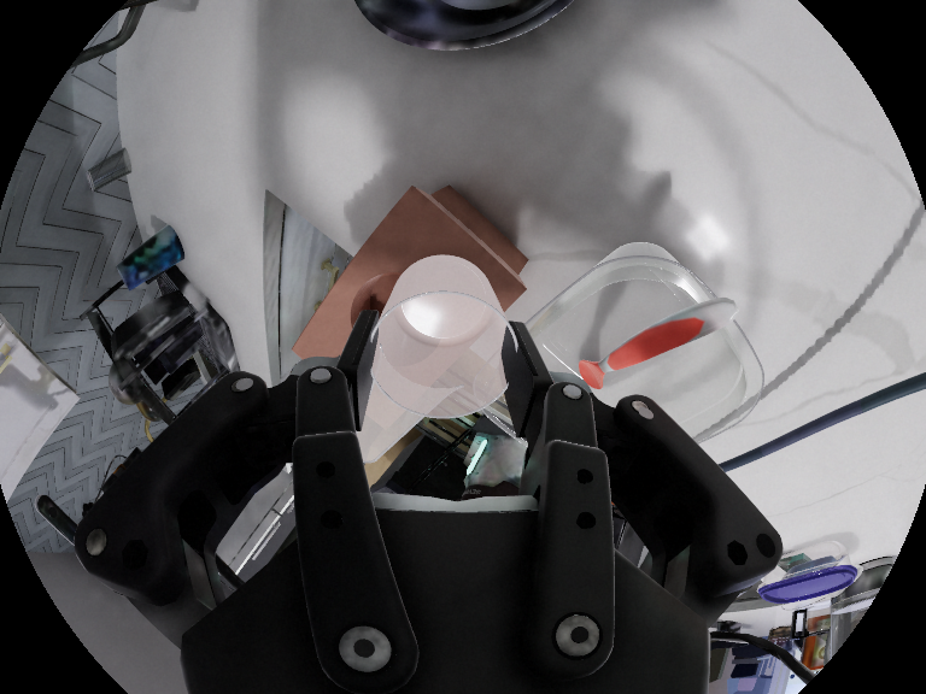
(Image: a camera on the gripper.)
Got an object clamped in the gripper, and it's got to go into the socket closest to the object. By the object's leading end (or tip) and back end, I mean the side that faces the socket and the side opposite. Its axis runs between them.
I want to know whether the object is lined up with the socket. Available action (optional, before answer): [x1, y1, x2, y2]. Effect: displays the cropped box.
[260, 90, 640, 470]
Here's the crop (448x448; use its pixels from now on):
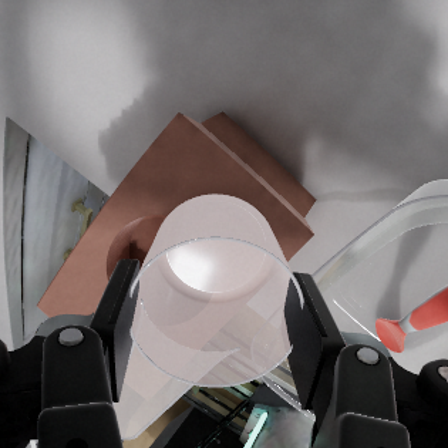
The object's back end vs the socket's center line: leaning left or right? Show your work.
Leading end at (215, 249)
30 mm back along its center line: (215, 288)
If it were straight, that would be at (201, 271)
The difference has a component of 12.6 px right
At about 3.28 px/mm, that's 12.6 / 3.28 = 3.8 mm
Its back end leans asin(3.8 / 30) = 7° that way, so its leading end points left
=> right
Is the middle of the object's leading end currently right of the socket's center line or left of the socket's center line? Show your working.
Leading end at (215, 249), socket at (159, 272)
Gap along the axis ≈ 6.3 mm
Pushed straight in, it lands at (217, 245)
Its miss has a component of 59.2 px right
Scale that way ≈ 2.47 px/mm
Offset = 59.2 / 2.47 = 24.0 mm
=> right
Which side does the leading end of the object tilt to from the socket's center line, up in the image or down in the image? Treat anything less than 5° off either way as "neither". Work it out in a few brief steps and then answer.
Leading end at (215, 249)
30 mm back along its center line: (215, 288)
If it were straight, that would be at (201, 271)
The difference has a component of 18.0 px down in the image
At about 3.17 px/mm, that's 18.0 / 3.17 = 5.7 mm
Its back end leans asin(5.7 / 30) = 11° that way, so its leading end points up in the image
=> up
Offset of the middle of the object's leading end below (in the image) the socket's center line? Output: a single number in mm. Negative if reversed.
-11.1
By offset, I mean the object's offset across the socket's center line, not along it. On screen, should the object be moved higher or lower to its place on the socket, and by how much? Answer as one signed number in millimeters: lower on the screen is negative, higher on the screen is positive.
-11.1 mm
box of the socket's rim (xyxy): [106, 215, 216, 325]
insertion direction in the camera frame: [0.08, -0.35, 0.93]
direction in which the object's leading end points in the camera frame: [-0.05, -0.52, 0.85]
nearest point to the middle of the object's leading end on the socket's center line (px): (155, 277)
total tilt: 13°
